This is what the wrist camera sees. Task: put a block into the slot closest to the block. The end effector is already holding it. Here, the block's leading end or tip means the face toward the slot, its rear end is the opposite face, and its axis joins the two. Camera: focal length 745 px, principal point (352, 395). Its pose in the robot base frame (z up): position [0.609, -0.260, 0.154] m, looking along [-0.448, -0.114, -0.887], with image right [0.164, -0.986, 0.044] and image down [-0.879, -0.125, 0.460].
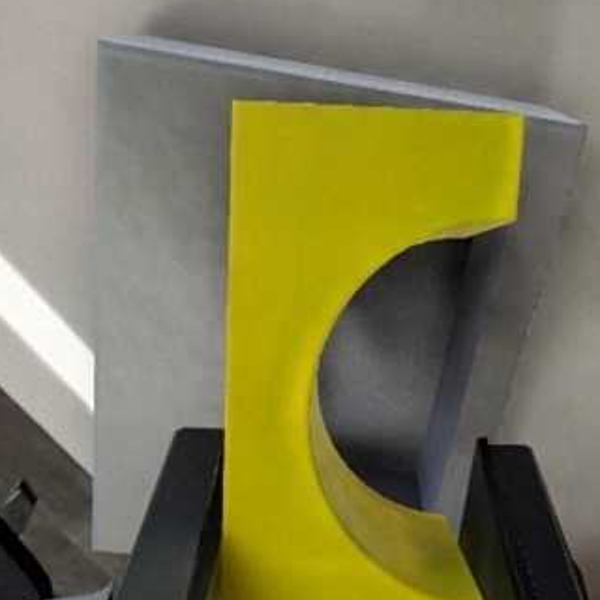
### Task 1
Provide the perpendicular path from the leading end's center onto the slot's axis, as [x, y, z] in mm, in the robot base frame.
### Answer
[-5.3, -5.6, 0.0]
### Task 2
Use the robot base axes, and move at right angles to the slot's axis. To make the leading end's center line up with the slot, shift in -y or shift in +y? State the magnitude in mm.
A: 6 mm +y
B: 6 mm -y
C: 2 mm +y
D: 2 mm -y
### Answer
B
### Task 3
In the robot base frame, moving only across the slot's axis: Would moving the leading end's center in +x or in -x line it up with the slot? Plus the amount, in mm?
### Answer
-x, 5 mm
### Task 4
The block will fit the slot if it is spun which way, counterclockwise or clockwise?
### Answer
clockwise
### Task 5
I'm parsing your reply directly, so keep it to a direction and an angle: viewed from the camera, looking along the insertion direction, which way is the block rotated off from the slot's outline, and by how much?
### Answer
counterclockwise 6.0°
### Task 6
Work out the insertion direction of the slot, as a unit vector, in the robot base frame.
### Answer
[0.00, 0.00, -1.00]
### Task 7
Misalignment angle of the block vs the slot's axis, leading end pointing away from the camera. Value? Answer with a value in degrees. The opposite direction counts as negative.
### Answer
18.5
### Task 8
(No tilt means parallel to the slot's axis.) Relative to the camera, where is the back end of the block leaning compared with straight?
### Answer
Toward the camera
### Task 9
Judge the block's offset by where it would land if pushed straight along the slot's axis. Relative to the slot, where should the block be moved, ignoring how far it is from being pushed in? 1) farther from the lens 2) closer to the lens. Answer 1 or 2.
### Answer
1
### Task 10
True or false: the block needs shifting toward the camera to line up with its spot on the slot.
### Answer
False
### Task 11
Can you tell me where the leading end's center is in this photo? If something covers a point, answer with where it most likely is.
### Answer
(356, 375)
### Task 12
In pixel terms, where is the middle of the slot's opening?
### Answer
(381, 373)
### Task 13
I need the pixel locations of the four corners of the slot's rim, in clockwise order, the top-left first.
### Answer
(319, 169), (515, 201), (428, 531), (270, 514)
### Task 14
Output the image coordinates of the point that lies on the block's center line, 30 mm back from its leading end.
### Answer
(361, 412)
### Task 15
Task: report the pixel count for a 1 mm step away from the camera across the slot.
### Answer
5.4
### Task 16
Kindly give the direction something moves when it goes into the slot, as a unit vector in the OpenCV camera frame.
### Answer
[-0.04, -0.46, 0.89]
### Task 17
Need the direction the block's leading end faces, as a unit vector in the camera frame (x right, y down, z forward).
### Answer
[-0.01, -0.16, 0.99]
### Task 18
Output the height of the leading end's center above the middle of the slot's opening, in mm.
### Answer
13 mm
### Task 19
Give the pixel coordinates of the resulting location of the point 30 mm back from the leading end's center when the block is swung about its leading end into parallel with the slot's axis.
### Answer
(370, 494)
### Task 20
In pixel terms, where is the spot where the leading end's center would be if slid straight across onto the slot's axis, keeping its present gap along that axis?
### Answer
(388, 412)
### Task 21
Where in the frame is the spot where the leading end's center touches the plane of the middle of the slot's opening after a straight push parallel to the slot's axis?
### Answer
(352, 339)
